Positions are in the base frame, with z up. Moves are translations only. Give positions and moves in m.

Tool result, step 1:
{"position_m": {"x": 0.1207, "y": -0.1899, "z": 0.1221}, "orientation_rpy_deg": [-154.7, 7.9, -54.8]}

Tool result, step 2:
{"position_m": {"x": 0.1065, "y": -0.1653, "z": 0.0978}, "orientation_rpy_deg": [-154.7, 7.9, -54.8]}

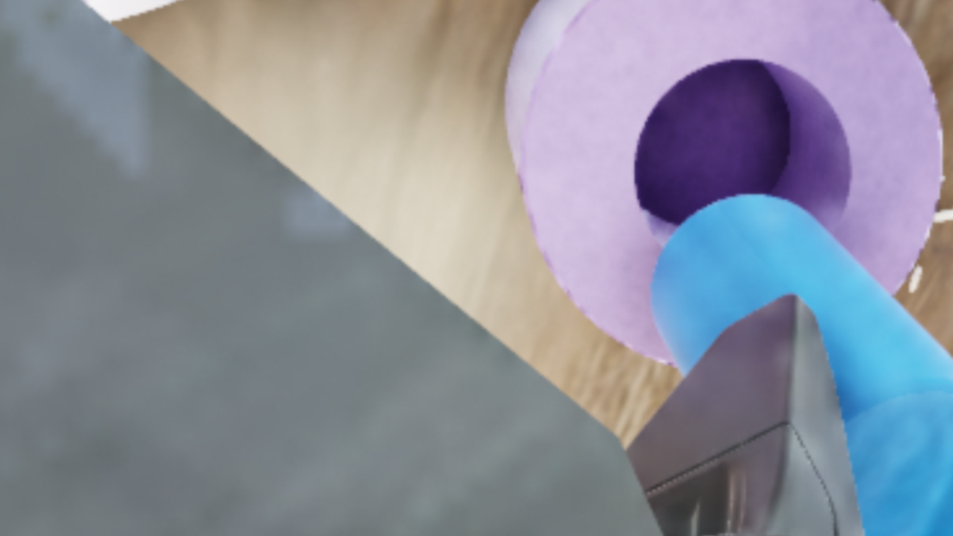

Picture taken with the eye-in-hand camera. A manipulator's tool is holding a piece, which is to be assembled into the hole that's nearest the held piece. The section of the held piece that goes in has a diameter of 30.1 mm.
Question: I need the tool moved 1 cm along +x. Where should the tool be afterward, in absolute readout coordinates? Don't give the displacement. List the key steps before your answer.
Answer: Now at {"x": 0.1065, "y": -0.1653, "z": 0.0978}
Move by {"x": 0.0100, "y": 0.0000, "z": 0.0000}
x: 0.1065 + 0.0100 = 0.1165
y: -0.1653 + 0.0000 = -0.1653
z: 0.0978 + 0.0000 = 0.0978
Answer: {"x": 0.1165, "y": -0.1653, "z": 0.0978}
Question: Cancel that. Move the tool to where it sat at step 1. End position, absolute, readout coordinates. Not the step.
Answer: {"x": 0.1207, "y": -0.1899, "z": 0.1221}
